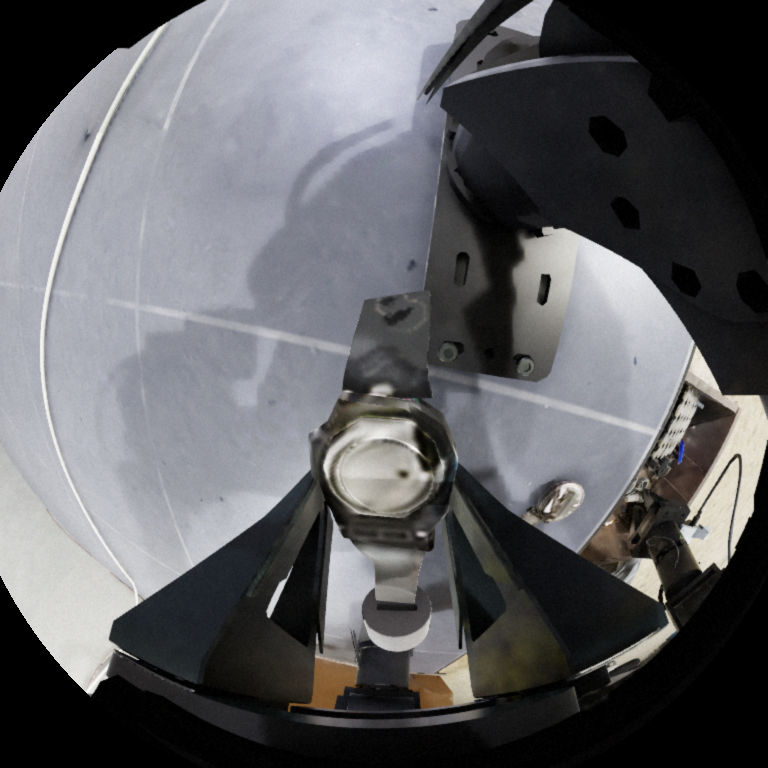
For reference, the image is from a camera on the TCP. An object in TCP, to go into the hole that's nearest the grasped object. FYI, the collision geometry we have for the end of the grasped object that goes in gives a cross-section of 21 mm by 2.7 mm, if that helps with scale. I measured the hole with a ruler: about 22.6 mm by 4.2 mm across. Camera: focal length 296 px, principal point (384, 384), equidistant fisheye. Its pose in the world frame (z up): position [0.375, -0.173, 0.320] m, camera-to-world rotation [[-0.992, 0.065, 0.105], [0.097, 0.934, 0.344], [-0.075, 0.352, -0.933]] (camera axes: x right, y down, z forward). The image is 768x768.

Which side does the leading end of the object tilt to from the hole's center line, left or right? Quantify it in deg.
Left, 0.3°
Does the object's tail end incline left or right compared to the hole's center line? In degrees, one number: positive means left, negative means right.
-0.3
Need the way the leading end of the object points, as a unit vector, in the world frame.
[0.05, 1.00, -0.01]
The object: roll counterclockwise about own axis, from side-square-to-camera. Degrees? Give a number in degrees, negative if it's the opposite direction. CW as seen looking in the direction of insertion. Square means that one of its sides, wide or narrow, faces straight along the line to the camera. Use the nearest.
-9.4
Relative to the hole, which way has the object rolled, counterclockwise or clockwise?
Clockwise
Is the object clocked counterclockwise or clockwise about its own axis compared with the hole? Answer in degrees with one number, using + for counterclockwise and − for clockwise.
-4.0
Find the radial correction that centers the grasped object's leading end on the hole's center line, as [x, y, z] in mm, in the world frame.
[-0.5, 0.0, 0.5]
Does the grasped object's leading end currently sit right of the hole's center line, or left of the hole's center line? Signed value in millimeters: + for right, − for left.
0
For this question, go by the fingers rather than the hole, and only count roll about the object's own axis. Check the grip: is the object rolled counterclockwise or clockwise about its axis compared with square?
Clockwise
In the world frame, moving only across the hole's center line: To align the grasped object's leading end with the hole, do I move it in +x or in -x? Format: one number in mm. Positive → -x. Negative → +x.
0
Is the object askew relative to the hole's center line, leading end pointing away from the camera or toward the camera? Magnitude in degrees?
Away, 0.4°
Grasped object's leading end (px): (395, 601)
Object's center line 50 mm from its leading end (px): (392, 548)
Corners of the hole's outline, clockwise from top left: (376, 603), (417, 604), (417, 610), (375, 610)
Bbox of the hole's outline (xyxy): [375, 603, 417, 610]
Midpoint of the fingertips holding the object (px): (383, 480)
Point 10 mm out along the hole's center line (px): (395, 599)
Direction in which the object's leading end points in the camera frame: [0.05, 0.93, 0.35]
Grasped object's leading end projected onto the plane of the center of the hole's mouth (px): (395, 606)
